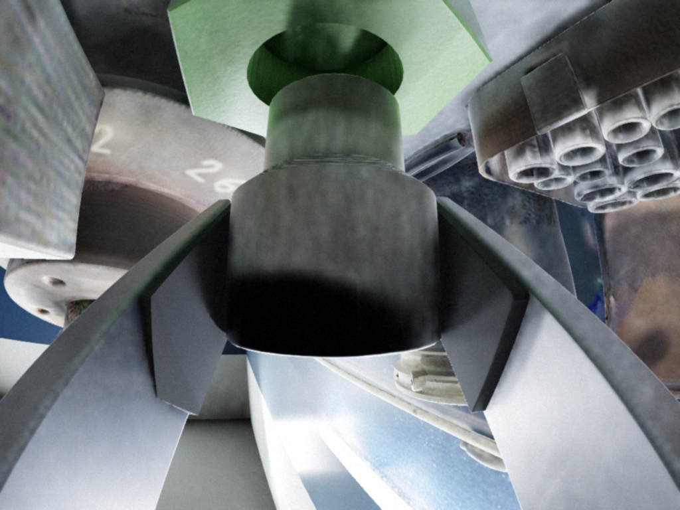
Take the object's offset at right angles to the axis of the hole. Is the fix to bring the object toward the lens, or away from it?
Toward the lens, 9.9 mm.
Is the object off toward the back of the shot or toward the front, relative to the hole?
Toward the back
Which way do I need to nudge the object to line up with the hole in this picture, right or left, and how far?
Left, 2.5 mm
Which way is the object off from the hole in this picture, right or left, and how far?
Right, 2.5 mm
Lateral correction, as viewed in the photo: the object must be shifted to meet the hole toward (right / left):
Left
